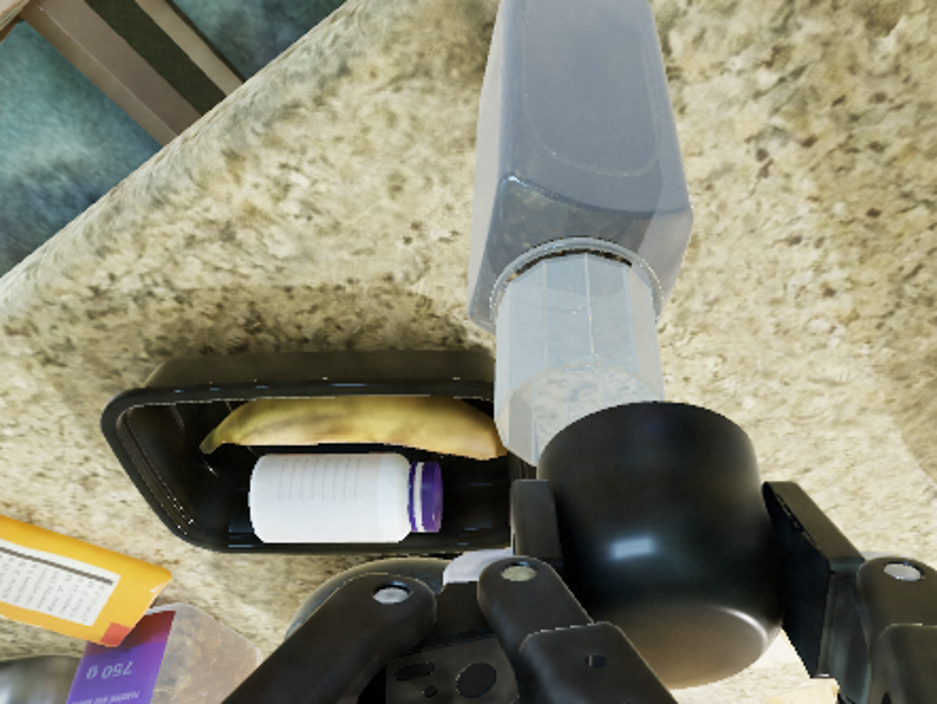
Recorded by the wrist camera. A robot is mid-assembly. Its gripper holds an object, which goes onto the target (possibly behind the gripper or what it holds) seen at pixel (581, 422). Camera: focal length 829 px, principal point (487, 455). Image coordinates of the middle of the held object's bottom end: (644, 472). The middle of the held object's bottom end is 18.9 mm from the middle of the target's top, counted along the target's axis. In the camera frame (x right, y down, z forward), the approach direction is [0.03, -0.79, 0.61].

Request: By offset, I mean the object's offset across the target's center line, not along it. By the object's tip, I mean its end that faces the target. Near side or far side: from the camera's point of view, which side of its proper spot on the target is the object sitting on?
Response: Near side

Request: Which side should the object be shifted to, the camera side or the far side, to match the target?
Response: The far side, 4.1 mm.

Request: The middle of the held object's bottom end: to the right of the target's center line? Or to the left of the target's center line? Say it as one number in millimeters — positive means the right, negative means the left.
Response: 13.0

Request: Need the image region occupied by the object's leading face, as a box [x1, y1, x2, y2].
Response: [536, 401, 756, 531]

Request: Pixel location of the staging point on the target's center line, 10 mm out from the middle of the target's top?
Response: (583, 456)

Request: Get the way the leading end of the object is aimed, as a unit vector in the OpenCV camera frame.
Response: [0.04, -0.79, 0.61]

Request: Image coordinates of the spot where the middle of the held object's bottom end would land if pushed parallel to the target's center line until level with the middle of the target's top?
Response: (637, 406)
